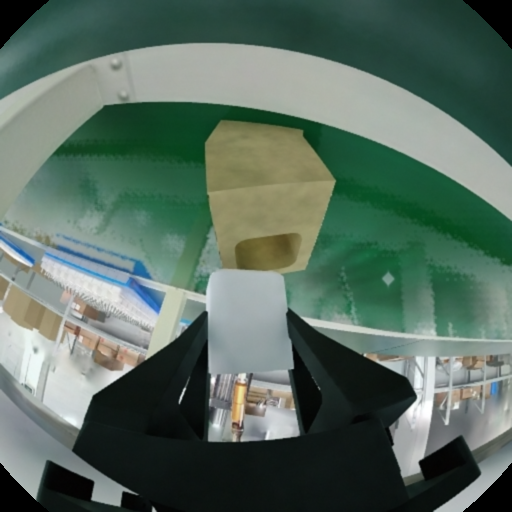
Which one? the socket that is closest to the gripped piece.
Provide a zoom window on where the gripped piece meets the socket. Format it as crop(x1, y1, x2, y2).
crop(130, 200, 390, 460)
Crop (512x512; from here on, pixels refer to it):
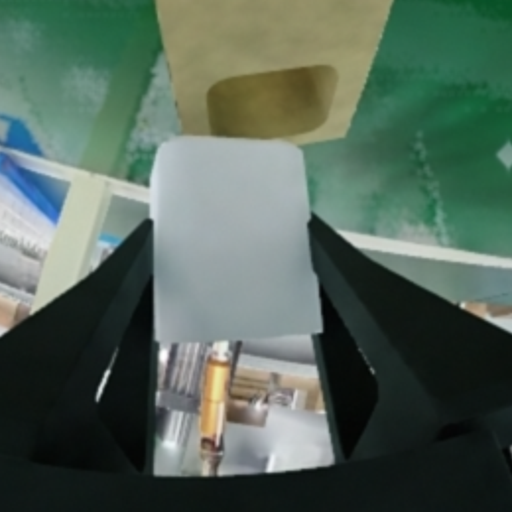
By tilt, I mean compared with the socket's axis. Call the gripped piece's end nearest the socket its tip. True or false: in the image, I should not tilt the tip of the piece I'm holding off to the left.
False
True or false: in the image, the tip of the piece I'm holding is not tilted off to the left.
True
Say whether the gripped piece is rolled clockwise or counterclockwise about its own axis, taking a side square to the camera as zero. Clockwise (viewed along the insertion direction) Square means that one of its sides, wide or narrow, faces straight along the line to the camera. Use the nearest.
Clockwise
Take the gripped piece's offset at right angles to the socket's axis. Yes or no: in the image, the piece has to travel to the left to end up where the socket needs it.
No
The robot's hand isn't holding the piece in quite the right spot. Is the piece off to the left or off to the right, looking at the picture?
It's off to the left.
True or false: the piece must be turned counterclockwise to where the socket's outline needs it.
True
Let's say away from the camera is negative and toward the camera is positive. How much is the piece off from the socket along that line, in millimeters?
+5 mm
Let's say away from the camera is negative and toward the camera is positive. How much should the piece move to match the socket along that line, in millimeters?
-5 mm
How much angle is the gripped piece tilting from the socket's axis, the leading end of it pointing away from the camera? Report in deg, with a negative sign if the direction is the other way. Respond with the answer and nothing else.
-5
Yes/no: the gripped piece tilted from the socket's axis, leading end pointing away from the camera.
No
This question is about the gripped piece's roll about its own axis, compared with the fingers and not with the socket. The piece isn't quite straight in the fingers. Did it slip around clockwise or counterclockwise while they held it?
It slipped around clockwise, 15 degrees.
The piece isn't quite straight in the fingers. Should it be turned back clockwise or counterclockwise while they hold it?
It should be turned back counterclockwise, 15 degrees.
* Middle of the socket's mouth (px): (272, 108)
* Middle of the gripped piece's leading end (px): (222, 161)
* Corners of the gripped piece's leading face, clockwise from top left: (162, 130), (308, 139), (266, 183), (150, 179)
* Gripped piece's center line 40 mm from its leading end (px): (230, 309)
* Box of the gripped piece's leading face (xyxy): [150, 130, 308, 183]
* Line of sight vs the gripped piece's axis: 69 degrees
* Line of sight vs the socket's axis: 57 degrees
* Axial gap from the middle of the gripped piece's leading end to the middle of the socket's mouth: 16 mm
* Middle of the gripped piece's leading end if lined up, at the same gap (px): (284, 155)
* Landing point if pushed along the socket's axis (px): (213, 112)
